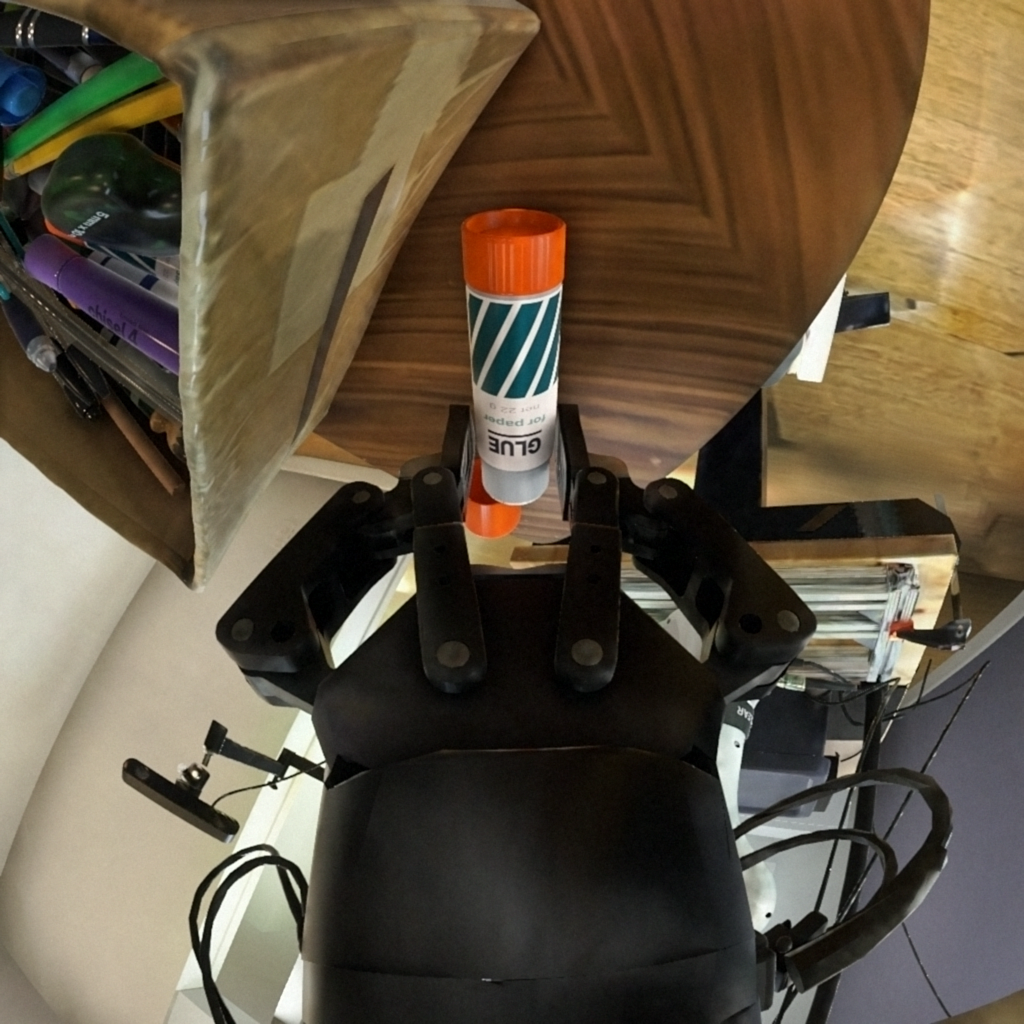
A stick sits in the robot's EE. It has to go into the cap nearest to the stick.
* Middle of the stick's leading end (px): [515, 484]
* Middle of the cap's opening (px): [489, 479]
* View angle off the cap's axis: 40°
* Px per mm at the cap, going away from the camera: 1.8
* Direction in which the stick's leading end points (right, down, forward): [0.01, 0.67, 0.75]
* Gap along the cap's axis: 17.2 mm
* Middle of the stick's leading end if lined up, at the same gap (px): [488, 451]
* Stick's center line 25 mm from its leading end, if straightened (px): [516, 437]
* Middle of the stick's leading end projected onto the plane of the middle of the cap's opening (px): [515, 512]
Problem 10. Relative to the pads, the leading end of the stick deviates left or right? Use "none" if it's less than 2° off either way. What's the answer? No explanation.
none
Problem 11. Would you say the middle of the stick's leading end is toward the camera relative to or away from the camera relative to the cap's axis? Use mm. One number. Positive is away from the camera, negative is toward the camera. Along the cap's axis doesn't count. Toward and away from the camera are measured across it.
-17.2
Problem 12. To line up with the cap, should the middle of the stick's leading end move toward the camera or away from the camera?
Away
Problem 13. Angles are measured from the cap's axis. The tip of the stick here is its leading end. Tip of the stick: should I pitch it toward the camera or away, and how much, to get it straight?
Away, 5°
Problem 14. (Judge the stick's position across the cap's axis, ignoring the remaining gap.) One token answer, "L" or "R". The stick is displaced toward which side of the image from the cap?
R
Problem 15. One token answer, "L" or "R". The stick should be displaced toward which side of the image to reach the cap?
L
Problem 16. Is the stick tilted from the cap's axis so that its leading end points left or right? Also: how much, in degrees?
Right, 1°
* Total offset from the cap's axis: 20.1 mm
